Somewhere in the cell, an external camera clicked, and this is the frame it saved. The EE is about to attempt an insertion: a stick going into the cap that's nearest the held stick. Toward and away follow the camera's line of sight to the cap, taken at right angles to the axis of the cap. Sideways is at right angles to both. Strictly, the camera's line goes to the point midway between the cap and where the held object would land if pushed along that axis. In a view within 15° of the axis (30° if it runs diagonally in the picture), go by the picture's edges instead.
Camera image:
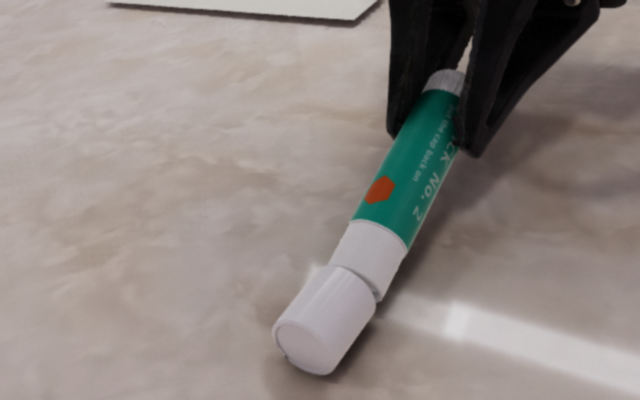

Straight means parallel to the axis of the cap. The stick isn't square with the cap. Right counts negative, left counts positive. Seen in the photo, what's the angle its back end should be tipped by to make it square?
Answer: -8°
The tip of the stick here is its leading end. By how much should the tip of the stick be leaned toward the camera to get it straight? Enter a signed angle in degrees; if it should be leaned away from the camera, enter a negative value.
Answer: 13°
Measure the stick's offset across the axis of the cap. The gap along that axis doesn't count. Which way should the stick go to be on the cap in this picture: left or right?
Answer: left
